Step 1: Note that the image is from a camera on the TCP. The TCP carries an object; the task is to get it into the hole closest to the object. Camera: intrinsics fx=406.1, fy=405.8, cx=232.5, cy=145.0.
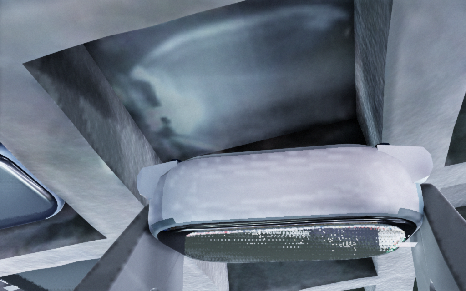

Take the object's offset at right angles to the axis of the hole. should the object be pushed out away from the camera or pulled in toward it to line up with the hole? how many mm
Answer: pulled in toward the camera, 4 mm
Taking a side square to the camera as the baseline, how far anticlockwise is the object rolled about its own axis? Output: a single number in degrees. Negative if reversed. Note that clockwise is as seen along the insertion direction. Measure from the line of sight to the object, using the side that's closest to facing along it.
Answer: +3.6
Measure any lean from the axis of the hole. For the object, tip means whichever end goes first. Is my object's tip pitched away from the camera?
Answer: No.
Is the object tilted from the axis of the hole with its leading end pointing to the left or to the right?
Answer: Right
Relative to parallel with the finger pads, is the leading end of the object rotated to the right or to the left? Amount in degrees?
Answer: 0.4° left
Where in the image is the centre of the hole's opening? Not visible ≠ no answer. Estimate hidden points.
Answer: (240, 134)
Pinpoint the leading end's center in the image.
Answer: (280, 175)
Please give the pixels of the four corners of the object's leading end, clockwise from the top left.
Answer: (158, 151), (398, 131), (373, 193), (205, 202)
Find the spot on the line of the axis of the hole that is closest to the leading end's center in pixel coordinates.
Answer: (244, 168)
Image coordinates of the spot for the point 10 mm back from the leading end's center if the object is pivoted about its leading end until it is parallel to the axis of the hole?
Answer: (289, 220)
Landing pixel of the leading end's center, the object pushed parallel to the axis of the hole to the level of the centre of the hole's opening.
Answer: (274, 141)
